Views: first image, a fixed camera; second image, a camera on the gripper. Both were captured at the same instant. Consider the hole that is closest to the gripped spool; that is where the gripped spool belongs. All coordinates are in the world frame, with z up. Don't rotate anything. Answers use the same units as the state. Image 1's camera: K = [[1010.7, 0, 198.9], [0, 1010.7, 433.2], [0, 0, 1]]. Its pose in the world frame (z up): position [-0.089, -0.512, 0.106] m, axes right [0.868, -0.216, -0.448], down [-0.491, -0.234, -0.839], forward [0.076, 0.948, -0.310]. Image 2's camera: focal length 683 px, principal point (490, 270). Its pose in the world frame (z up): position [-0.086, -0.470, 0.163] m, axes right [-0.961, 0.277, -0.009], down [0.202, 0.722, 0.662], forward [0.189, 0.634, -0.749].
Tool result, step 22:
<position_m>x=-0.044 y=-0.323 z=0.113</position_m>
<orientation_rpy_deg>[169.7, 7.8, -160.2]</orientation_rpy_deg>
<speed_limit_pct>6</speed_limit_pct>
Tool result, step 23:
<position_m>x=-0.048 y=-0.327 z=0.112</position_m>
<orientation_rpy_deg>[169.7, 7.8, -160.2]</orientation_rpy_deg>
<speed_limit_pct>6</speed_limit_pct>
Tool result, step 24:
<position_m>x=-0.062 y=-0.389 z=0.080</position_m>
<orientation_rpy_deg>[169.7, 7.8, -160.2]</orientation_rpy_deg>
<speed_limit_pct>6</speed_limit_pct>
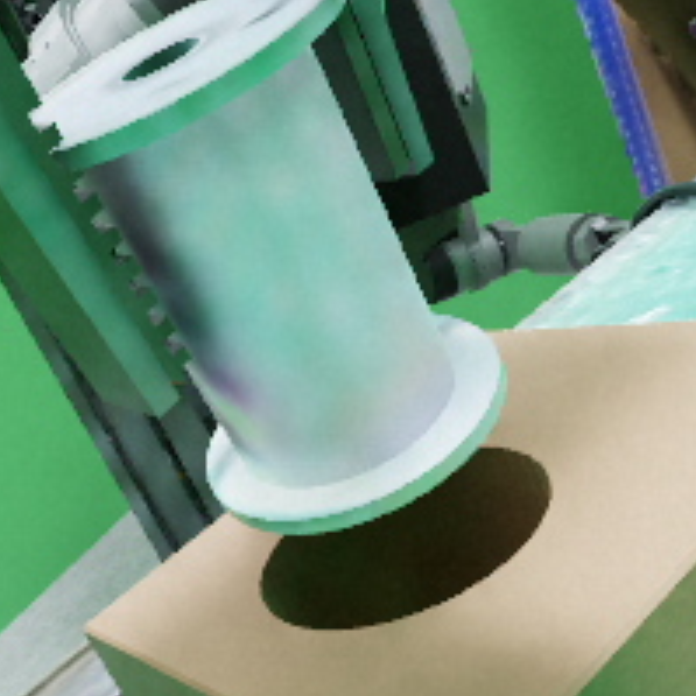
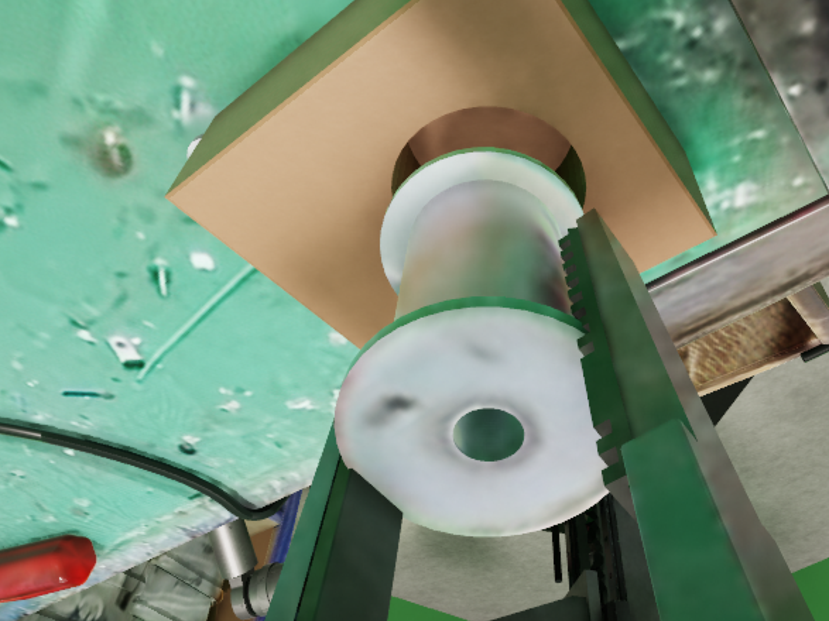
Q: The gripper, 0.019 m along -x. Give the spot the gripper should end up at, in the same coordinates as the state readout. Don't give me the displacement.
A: x=-0.081 y=-0.389 z=0.080

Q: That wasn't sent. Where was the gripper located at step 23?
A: x=-0.048 y=-0.327 z=0.112

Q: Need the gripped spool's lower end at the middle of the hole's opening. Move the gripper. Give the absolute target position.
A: x=-0.063 y=-0.389 z=0.062
